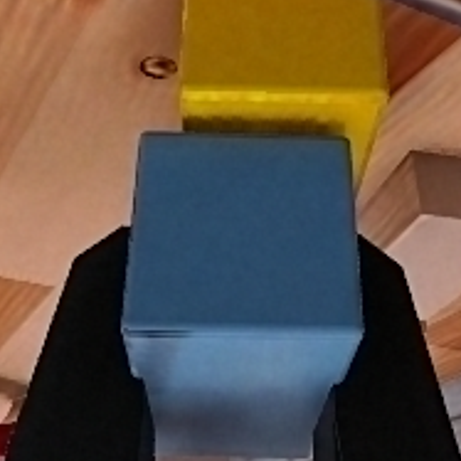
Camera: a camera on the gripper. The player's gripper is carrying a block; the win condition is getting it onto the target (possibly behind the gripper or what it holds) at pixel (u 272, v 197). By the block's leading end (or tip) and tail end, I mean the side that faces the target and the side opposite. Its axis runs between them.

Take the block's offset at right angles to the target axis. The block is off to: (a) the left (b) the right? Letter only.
a

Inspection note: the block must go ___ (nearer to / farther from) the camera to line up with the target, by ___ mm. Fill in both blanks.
Nearer to, 5.1 mm

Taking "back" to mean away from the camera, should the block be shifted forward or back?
forward

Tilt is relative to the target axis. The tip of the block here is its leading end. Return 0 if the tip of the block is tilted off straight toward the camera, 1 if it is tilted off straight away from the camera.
1

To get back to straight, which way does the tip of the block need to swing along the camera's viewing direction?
Toward the camera
